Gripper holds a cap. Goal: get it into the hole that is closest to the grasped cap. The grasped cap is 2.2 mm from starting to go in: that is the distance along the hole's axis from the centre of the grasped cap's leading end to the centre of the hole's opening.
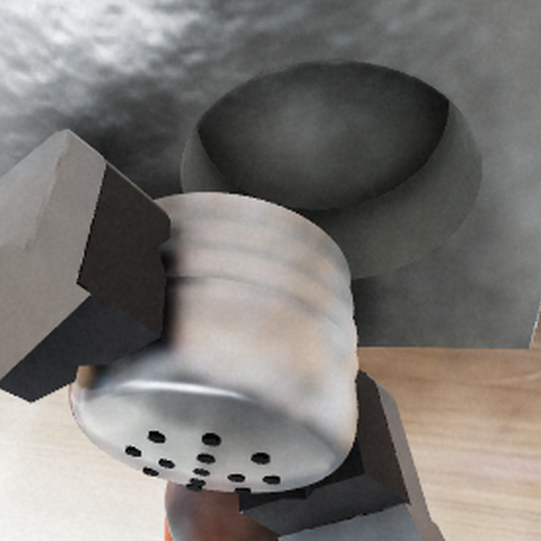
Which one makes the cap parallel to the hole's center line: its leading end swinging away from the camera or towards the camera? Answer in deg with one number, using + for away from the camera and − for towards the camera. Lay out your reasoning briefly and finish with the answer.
Leading end at (221, 277)
20 mm back along its center line: (204, 444)
If it were straight, that would be at (204, 438)
The difference has a component of 6.4 px away from the camera
At about 4.59 px/mm, that's 6.4 / 4.59 = 1.4 mm
Its rear end leans asin(1.4 / 20) = 4° that way, so its leading end points towards the camera
Final answer: 4

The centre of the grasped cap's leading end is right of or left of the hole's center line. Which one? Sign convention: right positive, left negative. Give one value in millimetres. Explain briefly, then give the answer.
Leading end at (221, 277), hole at (322, 187)
Gap along the axis ≈ 2.2 mm
Pushed straight in, it lands at (223, 264)
Its miss has a component of 97.3 px left
Scale that way ≈ 8.03 px/mm
Offset = 97.3 / 8.03 = 12.1 mm
Final answer: -12.1

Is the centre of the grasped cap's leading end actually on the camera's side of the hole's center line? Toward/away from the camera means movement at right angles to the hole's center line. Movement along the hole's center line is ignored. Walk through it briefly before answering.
Leading end at (221, 277), hole at (322, 187)
Gap along the axis ≈ 2.2 mm
Pushed straight in, it lands at (223, 264)
Its miss has a component of 81.4 px away from the camera
Scale that way ≈ 5.54 px/mm
Offset = 81.4 / 5.54 = 14.7 mm
Final answer: No

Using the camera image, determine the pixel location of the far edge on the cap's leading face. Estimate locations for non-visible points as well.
(226, 340)

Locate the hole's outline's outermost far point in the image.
(313, 280)
